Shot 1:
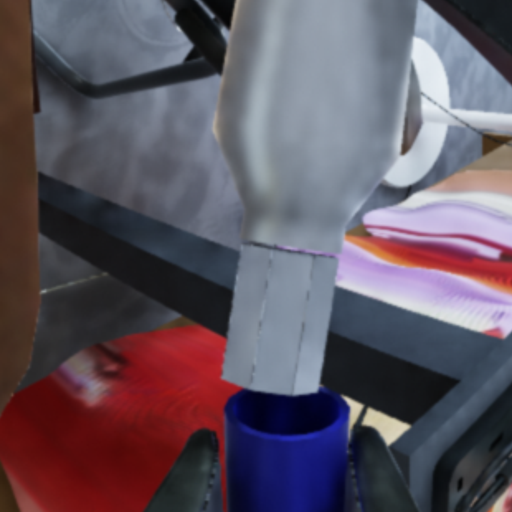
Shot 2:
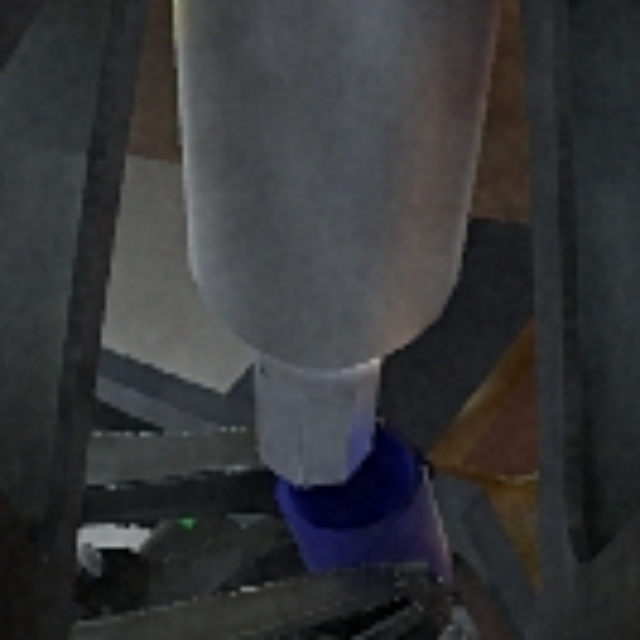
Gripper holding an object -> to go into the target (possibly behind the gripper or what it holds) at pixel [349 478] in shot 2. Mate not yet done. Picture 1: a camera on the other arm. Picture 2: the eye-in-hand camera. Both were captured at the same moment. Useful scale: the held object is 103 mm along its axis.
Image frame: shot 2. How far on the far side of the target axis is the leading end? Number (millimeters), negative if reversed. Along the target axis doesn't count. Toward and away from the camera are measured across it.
3.0

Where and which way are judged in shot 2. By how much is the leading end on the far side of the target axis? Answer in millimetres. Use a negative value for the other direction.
3.0

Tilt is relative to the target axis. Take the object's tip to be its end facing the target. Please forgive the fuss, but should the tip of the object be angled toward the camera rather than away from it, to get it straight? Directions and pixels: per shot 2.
Yes

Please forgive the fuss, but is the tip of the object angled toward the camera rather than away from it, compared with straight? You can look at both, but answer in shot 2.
No

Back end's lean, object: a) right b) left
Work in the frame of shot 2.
a
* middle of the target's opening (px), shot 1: (287, 408)
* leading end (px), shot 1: (268, 381)
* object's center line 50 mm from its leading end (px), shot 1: (323, 25)
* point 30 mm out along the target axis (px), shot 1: (290, 204)
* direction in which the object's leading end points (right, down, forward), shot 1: [-0.15, 0.97, -0.17]
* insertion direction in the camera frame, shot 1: [-0.02, 1.00, 0.06]
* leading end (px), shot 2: (312, 437)
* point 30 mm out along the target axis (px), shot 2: (290, 304)
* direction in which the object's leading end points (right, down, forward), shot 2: [-0.05, 0.76, 0.65]
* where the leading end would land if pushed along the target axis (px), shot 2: (323, 467)
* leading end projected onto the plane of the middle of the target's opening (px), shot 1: (268, 418)
